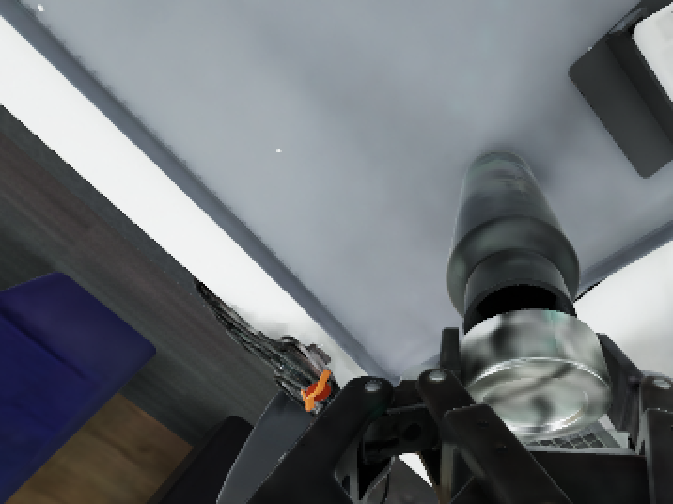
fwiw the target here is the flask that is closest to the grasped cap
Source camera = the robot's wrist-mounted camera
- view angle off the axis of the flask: 35°
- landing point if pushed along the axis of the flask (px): [524, 337]
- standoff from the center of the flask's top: 12.6 mm
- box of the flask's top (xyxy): [462, 278, 578, 374]
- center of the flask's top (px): [520, 329]
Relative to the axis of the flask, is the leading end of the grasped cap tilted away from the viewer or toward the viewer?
toward
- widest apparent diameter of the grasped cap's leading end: 143 px
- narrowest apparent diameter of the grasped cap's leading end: 85 px
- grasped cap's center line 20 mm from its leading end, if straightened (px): [533, 390]
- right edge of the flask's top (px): [578, 320]
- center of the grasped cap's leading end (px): [527, 356]
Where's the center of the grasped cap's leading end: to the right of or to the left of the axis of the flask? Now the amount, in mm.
right, 1.0 mm
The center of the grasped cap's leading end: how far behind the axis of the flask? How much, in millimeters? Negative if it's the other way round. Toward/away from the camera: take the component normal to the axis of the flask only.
+4.6
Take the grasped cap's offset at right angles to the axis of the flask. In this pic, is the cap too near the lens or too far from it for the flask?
Too far
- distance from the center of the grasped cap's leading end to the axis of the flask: 4.7 mm
